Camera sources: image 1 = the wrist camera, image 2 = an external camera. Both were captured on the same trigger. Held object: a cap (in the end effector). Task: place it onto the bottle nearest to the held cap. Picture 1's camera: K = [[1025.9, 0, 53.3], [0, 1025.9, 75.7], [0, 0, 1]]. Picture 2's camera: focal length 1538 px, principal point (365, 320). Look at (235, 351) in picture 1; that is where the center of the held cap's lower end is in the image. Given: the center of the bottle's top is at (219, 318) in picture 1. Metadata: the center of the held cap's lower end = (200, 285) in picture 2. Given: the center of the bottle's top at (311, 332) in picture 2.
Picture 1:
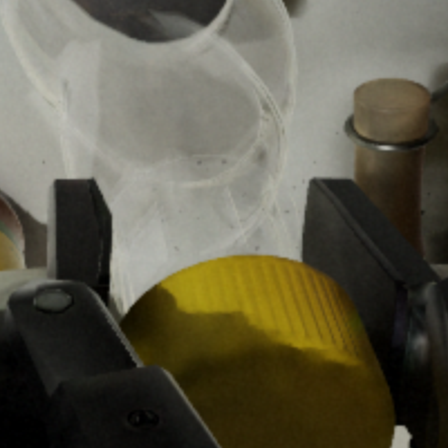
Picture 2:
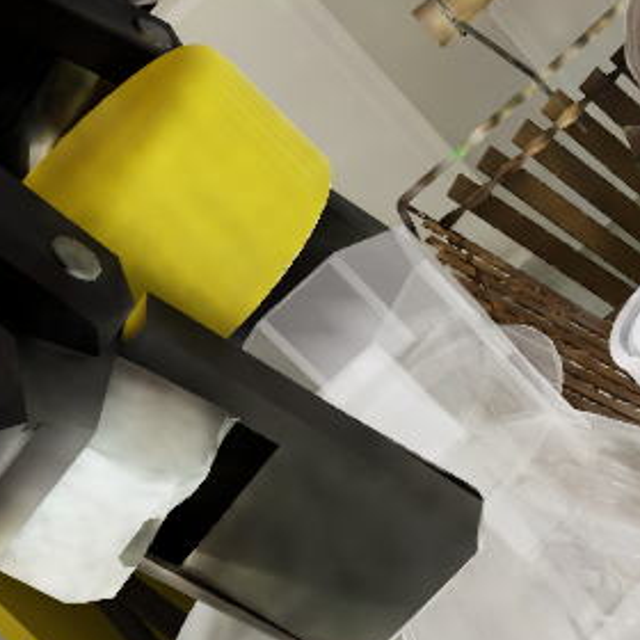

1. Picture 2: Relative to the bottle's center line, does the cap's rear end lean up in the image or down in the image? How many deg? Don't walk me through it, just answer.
0.9° down
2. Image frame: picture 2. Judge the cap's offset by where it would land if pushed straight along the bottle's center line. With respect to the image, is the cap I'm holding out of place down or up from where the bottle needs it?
down
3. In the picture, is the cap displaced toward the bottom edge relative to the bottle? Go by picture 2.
Yes
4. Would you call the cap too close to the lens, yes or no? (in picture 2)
No
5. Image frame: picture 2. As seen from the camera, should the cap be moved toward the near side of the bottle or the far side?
near
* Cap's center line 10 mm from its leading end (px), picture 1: (250, 408)
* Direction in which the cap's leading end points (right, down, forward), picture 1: [-0.05, -0.49, 0.87]
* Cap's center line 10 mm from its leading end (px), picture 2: (126, 215)
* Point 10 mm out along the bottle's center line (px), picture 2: (243, 264)
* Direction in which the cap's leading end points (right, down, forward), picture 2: [0.66, 0.65, 0.37]
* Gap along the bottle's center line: 11.2 mm
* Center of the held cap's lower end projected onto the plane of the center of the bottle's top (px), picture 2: (277, 360)
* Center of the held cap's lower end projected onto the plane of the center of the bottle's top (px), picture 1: (219, 295)
